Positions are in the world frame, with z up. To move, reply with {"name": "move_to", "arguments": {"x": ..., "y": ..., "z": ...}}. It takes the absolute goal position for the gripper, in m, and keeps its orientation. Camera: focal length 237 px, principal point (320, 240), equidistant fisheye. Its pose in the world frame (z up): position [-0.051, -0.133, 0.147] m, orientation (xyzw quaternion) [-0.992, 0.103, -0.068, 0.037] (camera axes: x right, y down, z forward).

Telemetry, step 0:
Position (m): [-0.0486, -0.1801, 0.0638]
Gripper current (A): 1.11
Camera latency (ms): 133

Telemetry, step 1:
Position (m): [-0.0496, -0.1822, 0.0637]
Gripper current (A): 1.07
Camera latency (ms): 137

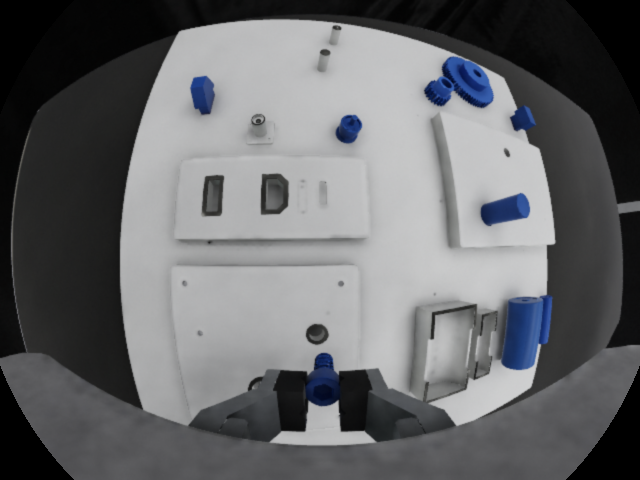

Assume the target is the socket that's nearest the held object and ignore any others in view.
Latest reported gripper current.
1.07 A
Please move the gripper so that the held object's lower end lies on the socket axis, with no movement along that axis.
{"name": "move_to", "arguments": {"x": -0.0486, "y": -0.1784, "z": 0.0637}}
